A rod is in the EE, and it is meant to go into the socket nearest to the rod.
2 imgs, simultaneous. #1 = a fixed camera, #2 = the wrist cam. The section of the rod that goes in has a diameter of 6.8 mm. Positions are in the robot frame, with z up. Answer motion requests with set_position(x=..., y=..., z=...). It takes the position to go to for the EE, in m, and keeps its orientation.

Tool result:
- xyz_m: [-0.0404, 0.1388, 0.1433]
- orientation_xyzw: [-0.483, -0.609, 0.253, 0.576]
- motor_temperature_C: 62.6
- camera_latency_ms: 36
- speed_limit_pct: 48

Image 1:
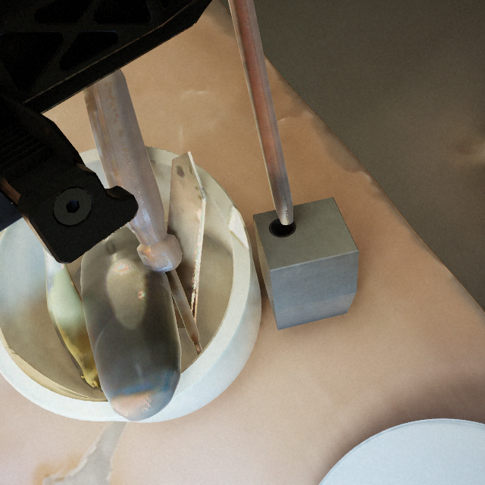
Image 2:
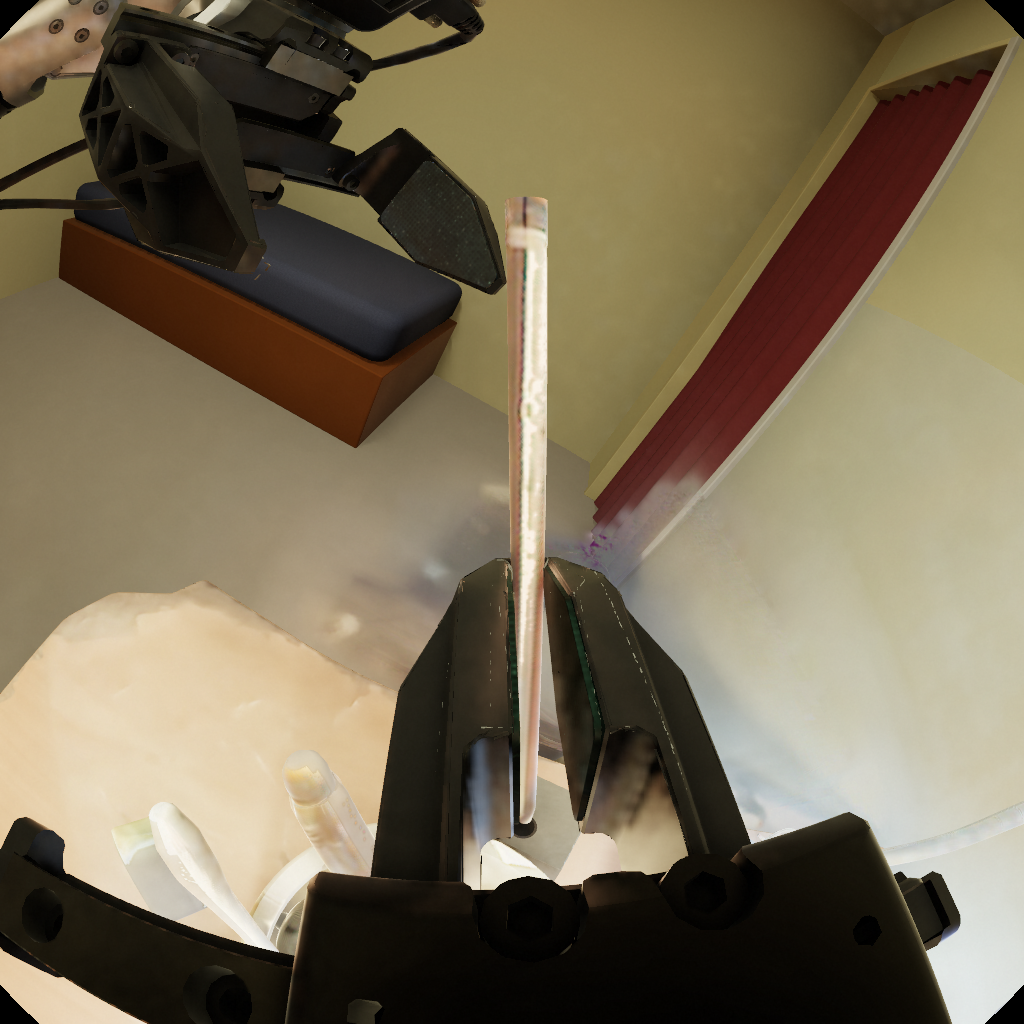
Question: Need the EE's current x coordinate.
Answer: -0.0404 m
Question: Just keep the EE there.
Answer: set_position(x=-0.0404, y=0.1388, z=0.1433)
